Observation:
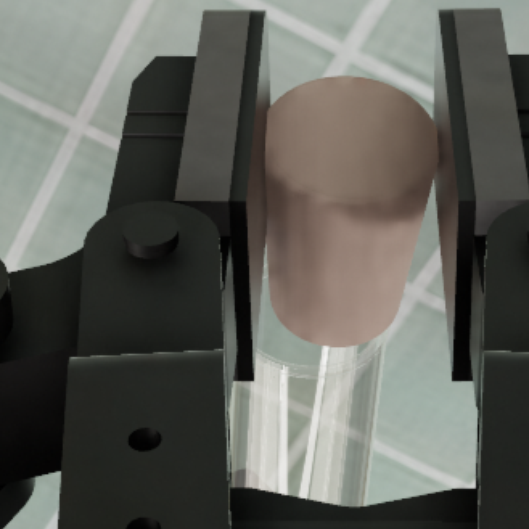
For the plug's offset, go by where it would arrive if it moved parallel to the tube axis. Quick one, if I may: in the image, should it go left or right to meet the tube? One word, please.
left
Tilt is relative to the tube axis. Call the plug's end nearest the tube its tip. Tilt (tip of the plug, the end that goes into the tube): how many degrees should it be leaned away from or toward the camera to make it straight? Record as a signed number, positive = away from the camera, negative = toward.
-7°
